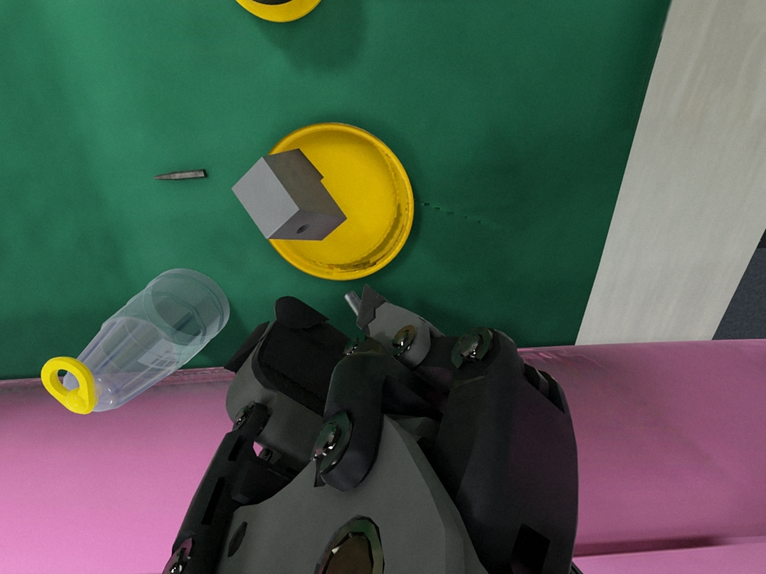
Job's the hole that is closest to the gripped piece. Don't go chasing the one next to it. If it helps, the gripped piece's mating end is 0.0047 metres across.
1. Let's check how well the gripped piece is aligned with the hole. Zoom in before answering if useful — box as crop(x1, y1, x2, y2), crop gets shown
crop(260, 210, 390, 340)
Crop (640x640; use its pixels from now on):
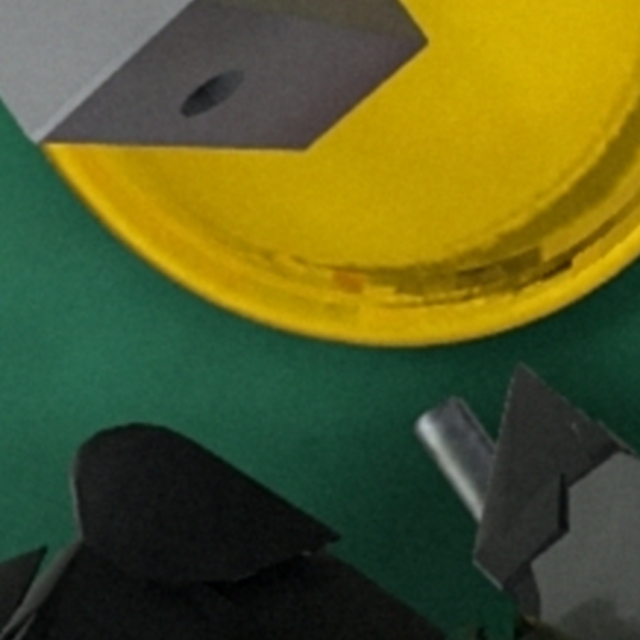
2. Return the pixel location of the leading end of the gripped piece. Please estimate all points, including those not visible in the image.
x=434, y=410
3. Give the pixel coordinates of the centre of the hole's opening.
x=212, y=93
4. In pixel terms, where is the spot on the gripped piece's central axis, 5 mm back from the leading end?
x=469, y=460
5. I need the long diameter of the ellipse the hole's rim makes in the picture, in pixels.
76 px
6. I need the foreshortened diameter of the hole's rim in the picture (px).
26 px
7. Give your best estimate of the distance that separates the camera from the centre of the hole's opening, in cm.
14.6 cm
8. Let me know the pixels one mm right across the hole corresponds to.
11.9
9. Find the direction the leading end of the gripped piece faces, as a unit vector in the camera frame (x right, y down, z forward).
[-0.58, -0.81, 0.06]
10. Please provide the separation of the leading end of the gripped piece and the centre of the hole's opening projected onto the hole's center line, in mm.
33.0 mm
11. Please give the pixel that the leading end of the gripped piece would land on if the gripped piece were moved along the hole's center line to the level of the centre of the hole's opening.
x=207, y=88
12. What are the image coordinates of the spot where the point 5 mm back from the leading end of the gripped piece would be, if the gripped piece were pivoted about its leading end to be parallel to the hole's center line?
x=469, y=460
